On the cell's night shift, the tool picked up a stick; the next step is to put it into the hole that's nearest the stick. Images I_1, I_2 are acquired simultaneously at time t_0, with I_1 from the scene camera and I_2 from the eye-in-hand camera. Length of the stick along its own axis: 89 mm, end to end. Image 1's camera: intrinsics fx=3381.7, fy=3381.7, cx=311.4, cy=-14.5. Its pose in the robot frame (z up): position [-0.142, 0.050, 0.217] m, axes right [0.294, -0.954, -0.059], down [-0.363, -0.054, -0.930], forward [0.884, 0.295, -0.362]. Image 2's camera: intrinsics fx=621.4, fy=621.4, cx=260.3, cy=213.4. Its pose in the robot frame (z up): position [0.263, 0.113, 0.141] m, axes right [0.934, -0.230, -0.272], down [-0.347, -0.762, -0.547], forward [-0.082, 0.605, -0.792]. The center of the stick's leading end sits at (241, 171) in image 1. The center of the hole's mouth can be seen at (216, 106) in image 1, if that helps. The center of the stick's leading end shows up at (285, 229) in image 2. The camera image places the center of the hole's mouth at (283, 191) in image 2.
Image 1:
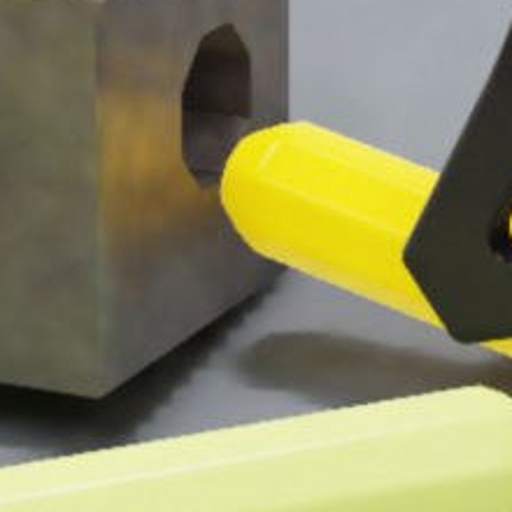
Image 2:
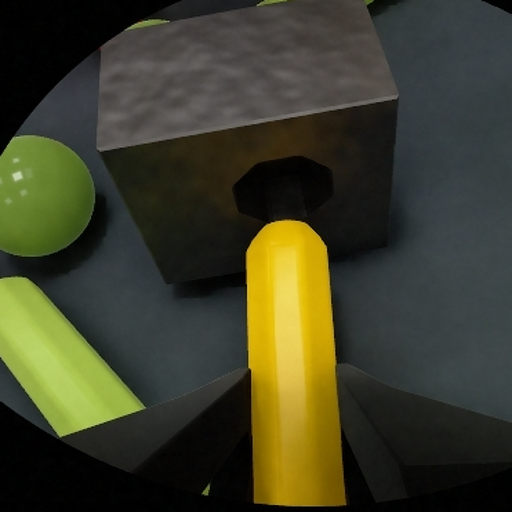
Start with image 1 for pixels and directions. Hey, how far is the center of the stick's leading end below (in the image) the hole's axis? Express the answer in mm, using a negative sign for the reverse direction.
8.4
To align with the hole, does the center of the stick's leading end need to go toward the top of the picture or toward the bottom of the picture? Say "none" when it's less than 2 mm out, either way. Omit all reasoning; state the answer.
up
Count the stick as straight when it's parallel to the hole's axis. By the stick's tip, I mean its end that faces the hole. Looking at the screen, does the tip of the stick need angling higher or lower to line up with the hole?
Lower
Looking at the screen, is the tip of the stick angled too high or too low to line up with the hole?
Too high
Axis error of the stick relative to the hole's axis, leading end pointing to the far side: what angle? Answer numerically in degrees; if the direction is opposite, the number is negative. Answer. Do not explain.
3
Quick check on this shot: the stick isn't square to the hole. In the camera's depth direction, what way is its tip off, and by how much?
Away from the camera, 3°
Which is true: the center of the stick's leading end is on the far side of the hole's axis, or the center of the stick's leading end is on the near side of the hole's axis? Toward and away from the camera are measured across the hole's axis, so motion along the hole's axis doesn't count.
far side
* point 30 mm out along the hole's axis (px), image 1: (419, 130)
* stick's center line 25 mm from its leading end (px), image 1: (397, 233)
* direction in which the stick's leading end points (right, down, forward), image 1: [-0.84, -0.31, 0.44]
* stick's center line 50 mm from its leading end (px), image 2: (297, 465)
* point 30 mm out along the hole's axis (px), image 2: (305, 312)
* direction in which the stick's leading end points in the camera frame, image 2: [-0.03, -0.91, 0.42]
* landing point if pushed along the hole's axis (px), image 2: (283, 214)
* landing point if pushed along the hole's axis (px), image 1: (214, 167)
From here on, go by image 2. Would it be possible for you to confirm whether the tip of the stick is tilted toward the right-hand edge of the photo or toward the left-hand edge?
It is tilted toward the right-hand edge.
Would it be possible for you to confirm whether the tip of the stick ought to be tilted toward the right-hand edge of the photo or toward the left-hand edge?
It ought to be tilted toward the left-hand edge.
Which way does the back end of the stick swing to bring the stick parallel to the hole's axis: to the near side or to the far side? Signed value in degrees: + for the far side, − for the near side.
-11
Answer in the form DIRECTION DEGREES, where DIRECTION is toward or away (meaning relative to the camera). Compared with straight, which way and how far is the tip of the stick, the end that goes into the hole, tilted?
toward 11
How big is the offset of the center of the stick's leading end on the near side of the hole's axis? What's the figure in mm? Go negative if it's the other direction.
-8.5
